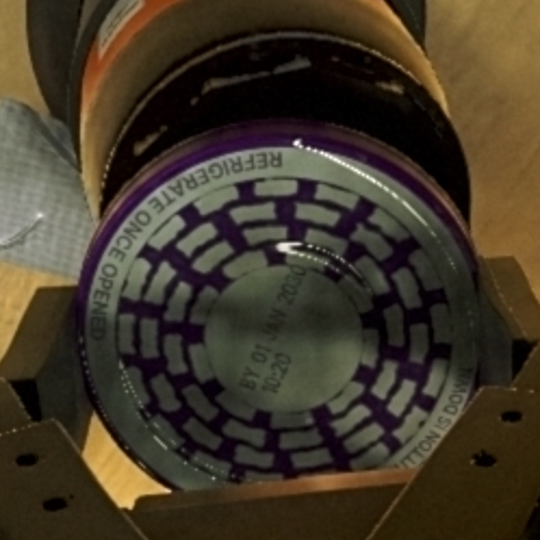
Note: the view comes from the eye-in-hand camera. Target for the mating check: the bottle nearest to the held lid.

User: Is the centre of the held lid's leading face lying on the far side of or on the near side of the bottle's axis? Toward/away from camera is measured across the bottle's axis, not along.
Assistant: far side

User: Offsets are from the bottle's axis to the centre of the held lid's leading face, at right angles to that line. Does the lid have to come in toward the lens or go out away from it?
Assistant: in

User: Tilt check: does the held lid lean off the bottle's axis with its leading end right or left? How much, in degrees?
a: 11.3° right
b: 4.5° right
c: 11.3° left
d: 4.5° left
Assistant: b

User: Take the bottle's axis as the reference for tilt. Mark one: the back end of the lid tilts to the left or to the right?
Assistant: left

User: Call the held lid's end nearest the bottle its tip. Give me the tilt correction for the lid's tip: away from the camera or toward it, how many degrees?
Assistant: Toward the camera, 9.8°

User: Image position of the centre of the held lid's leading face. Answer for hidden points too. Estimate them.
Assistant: (283, 323)

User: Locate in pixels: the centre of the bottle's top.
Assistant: (297, 247)

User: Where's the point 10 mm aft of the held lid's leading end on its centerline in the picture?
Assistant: (284, 346)

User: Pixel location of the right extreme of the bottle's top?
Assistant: (472, 195)

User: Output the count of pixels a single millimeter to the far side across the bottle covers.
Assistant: 5.4

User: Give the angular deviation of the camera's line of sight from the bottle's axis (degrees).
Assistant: 26.6°

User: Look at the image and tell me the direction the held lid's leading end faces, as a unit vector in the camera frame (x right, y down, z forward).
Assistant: [-0.04, -0.40, 0.92]

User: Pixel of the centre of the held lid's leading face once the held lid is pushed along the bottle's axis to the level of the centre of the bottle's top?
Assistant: (277, 301)
